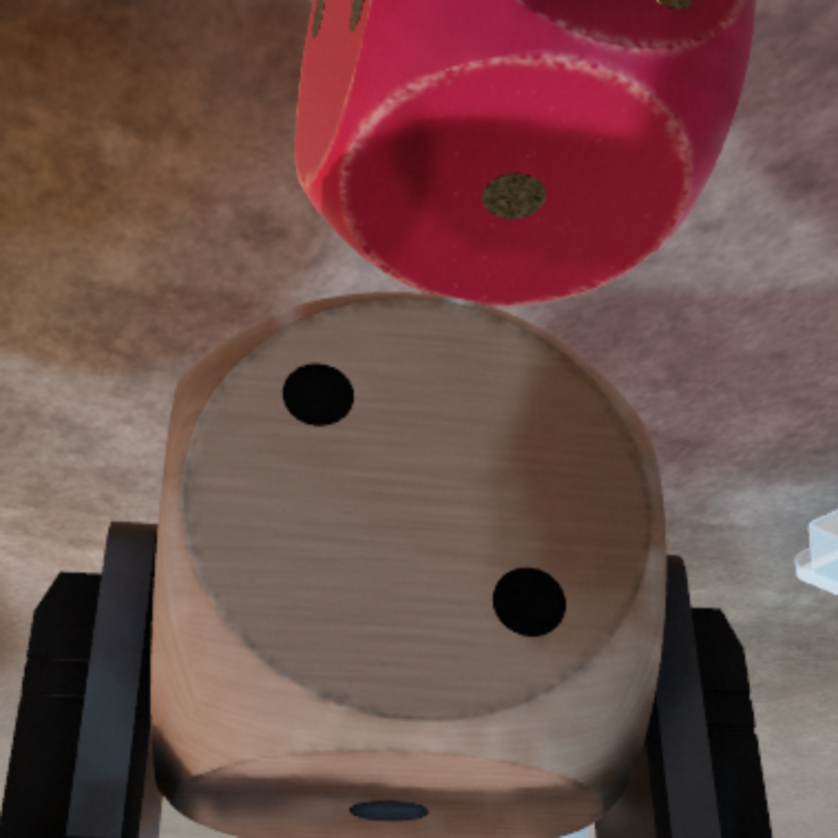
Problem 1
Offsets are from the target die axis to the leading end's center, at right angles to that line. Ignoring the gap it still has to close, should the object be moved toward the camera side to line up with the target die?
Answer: No

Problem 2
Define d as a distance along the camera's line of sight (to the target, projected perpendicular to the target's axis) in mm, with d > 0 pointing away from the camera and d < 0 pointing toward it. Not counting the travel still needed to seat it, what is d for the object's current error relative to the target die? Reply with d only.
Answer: -1

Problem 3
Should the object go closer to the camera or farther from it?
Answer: Farther

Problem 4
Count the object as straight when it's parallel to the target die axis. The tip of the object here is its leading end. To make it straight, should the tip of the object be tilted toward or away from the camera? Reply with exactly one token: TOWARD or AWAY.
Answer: AWAY

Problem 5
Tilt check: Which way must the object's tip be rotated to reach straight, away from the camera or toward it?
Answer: The tip must be rotated 2° away from the camera.

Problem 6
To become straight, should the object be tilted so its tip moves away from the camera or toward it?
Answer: It should be tilted so its tip moves away from the camera.

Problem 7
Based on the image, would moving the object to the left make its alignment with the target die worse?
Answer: Yes

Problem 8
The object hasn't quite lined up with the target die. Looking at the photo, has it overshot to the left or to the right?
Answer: It has overshot to the left.
